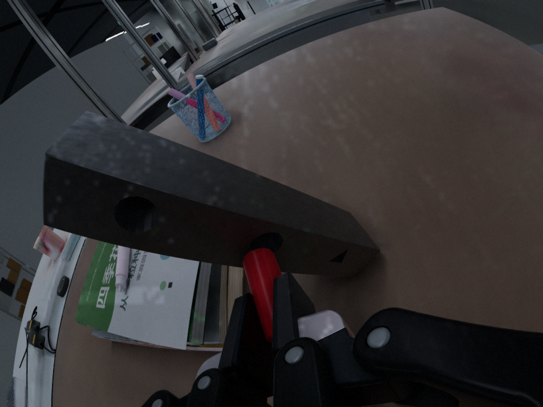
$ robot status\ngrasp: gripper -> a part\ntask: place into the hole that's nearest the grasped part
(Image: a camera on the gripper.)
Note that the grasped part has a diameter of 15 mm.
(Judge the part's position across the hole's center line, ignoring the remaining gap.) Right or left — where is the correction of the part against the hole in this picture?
Right

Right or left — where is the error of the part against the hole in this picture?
Left

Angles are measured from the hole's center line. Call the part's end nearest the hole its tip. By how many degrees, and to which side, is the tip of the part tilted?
3° to the right
